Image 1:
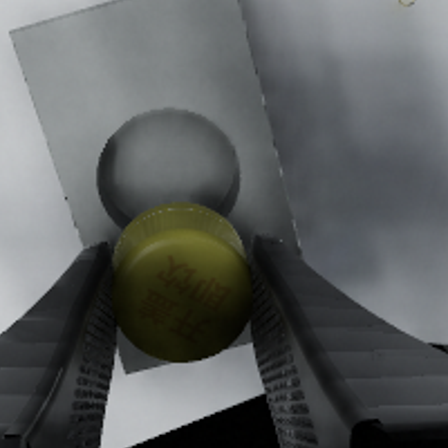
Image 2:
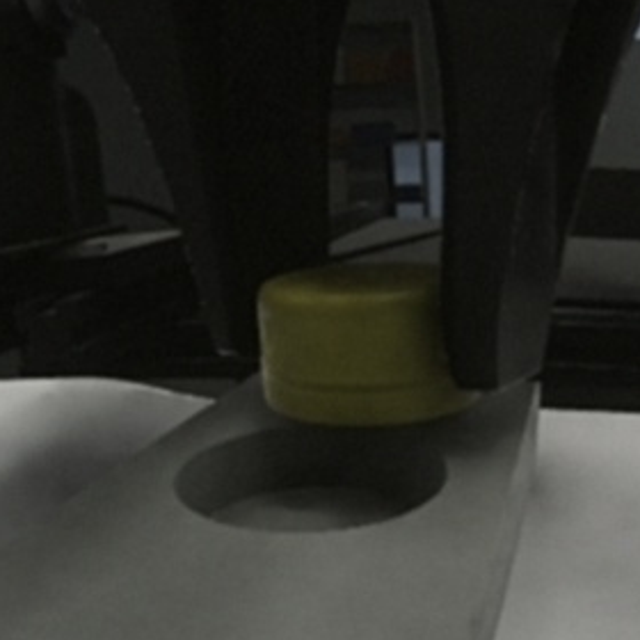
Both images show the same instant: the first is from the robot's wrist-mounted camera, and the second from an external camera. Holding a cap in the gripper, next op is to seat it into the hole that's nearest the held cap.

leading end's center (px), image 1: (178, 264)
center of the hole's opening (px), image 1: (168, 178)
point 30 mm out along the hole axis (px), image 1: (172, 233)
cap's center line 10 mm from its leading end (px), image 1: (181, 285)
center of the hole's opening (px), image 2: (310, 470)
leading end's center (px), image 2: (373, 388)
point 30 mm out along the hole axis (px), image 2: (294, 227)
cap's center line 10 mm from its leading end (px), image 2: (369, 320)
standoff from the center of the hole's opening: 5.2 mm
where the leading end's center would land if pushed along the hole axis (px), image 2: (374, 423)
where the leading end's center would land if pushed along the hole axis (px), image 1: (178, 253)
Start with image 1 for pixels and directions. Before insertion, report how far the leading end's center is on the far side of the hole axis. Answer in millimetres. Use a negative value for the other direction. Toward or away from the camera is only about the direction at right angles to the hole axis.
+19.4
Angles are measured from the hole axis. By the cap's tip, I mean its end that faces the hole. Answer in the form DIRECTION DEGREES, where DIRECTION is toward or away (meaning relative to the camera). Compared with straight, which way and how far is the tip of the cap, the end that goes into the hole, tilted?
away 2
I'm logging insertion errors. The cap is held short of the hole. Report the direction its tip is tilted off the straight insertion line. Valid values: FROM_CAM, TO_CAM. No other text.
FROM_CAM
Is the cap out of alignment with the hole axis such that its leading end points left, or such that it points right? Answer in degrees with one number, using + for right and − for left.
-1
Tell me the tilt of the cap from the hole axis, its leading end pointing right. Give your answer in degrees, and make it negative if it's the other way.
-1
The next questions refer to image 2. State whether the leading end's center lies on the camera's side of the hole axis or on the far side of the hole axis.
far side
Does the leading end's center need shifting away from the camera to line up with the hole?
no
